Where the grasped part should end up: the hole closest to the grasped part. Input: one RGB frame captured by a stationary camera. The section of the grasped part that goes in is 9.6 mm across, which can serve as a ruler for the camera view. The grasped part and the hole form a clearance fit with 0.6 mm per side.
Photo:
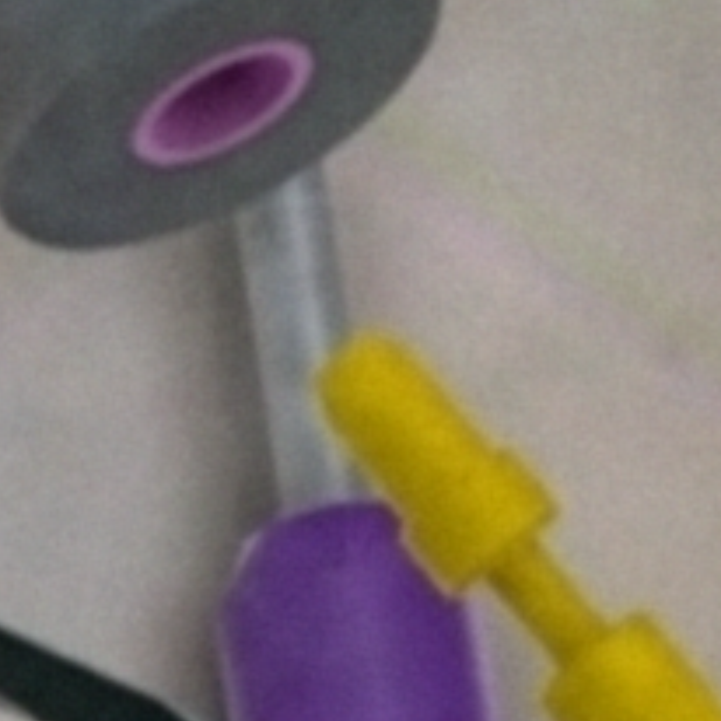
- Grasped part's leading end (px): [341, 354]
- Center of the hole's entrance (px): [222, 103]
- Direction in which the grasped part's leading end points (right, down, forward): [-0.63, -0.77, 0.07]
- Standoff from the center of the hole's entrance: 20.6 mm
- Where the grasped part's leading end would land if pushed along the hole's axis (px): [202, 105]
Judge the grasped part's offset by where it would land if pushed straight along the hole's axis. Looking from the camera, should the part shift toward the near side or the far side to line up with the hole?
Far side
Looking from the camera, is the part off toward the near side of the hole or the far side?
Near side
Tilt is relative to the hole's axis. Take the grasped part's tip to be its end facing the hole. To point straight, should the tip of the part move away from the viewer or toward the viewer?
away
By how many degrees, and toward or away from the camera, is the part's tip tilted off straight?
17.2 degrees, toward the camera.
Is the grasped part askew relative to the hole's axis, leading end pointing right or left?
Left
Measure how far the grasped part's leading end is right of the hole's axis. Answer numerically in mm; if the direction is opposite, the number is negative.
-1.3
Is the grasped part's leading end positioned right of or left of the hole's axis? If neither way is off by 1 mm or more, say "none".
Left
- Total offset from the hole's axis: 1.7 mm
